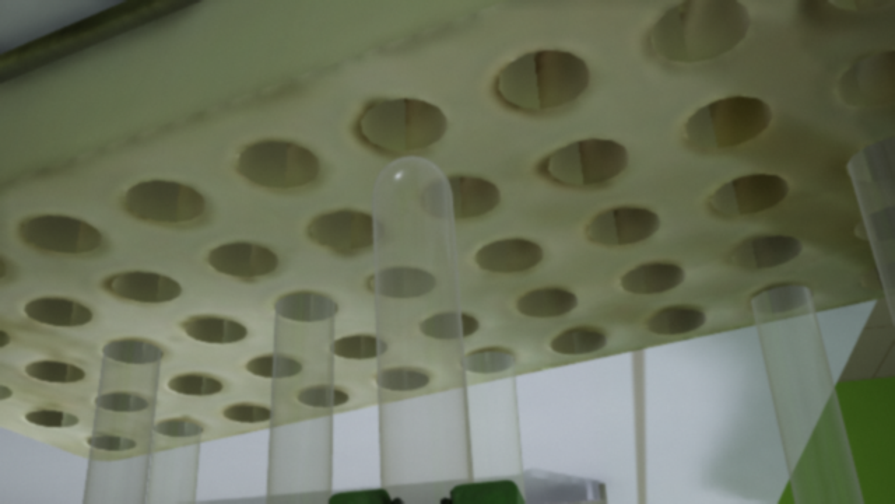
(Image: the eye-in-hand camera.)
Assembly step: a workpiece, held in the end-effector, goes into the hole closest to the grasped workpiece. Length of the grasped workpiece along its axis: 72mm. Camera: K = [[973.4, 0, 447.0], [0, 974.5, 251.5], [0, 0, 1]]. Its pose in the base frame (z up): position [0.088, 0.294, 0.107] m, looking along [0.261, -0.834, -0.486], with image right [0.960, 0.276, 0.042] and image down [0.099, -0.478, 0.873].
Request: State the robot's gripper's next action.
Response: Move the workpiece 0.7 mm left and 4.9 mm to the near side. Then guide it straight in.

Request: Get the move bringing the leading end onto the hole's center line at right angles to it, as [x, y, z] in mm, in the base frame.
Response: [-1.9, 4.5, 0.0]

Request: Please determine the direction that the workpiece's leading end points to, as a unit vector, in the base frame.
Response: [-0.03, 0.02, -1.00]

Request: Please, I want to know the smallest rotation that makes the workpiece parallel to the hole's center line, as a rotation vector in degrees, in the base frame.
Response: [-1, -1, 0]

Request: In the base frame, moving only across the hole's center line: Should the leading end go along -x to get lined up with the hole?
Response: yes

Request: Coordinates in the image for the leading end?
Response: (410,162)

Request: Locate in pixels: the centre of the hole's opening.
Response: (404,125)

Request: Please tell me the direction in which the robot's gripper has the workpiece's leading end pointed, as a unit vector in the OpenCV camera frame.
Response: [-0.06, -0.88, 0.46]

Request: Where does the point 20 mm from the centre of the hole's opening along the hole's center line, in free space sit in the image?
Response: (407,248)

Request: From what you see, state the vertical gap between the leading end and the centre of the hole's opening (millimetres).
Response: 3.0

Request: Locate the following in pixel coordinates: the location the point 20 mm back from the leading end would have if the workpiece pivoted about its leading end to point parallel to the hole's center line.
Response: (413,285)

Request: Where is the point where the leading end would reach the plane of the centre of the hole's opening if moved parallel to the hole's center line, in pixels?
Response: (409,145)

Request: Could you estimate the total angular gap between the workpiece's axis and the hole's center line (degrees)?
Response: 2
